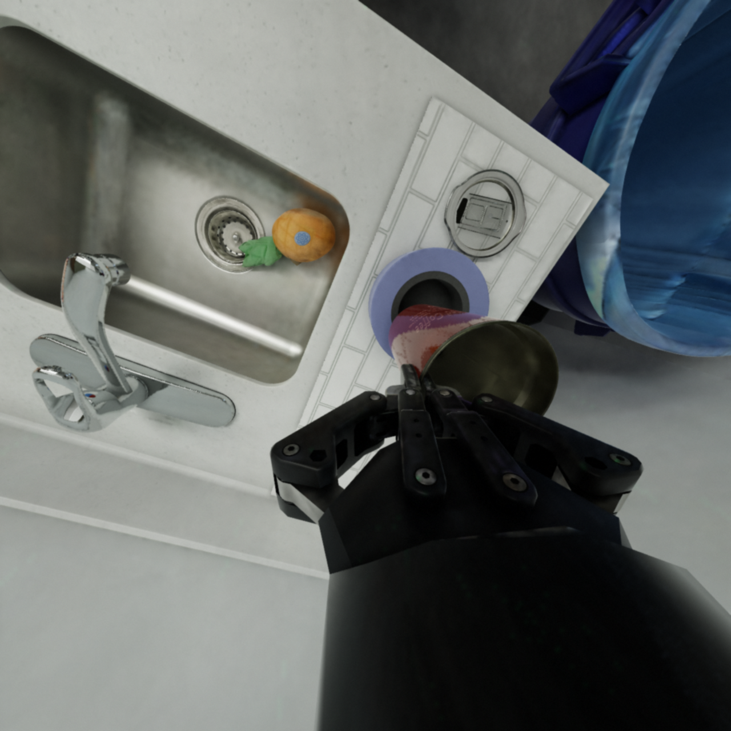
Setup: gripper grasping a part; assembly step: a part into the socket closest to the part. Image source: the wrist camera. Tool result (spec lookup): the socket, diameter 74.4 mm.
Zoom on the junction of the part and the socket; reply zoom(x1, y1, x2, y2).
zoom(320, 240, 530, 450)
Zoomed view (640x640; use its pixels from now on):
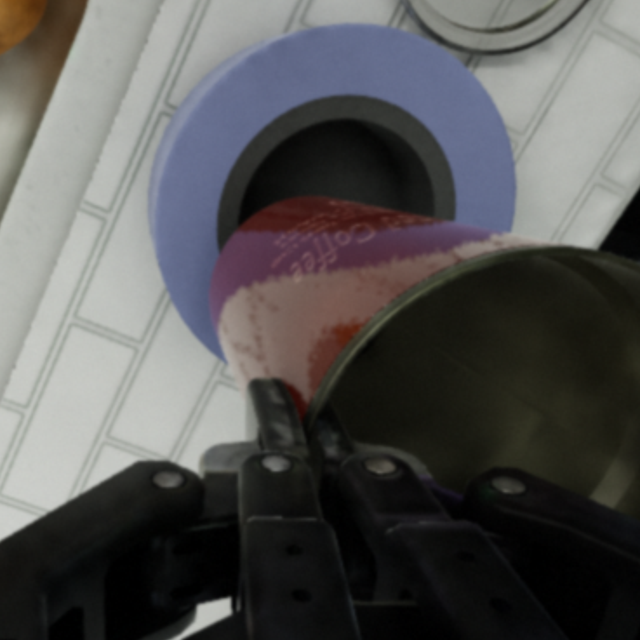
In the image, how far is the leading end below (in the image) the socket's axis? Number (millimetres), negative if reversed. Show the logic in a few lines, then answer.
Leading end at (301, 292), socket at (336, 223)
Gap along the axis ≈ 16.7 mm
Pushed straight in, it lands at (291, 280)
Its miss has a component of 57.5 px down in the image
Scale that way ≈ 2.61 px/mm
Offset = 57.5 / 2.61 = 22.0 mm
So: 22.0
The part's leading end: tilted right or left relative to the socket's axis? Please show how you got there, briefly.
Leading end at (301, 292)
50 mm back along its center line: (350, 332)
If it were straight, that would be at (341, 335)
The difference has a component of 8.1 px right
At about 3.23 px/mm, that's 8.1 / 3.23 = 2.5 mm
Its rear end leans asin(2.5 / 50) = 3° that way, so its leading end points left
So: Left
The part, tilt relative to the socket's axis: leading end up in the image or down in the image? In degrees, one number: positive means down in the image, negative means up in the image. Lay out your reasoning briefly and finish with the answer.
Leading end at (301, 292)
50 mm back along its center line: (350, 332)
If it were straight, that would be at (341, 335)
The difference has a component of 2.6 px up in the image
At about 3.13 px/mm, that's 2.6 / 3.13 = 0.8 mm
Its rear end leans asin(0.8 / 50) = 1° that way, so its leading end points down in the image
So: 1
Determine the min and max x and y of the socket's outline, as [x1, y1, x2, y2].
[238, 118, 434, 318]
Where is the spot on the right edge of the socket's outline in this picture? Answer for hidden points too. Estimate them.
(433, 222)
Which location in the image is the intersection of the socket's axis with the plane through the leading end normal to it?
(349, 231)
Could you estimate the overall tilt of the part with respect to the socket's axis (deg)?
3
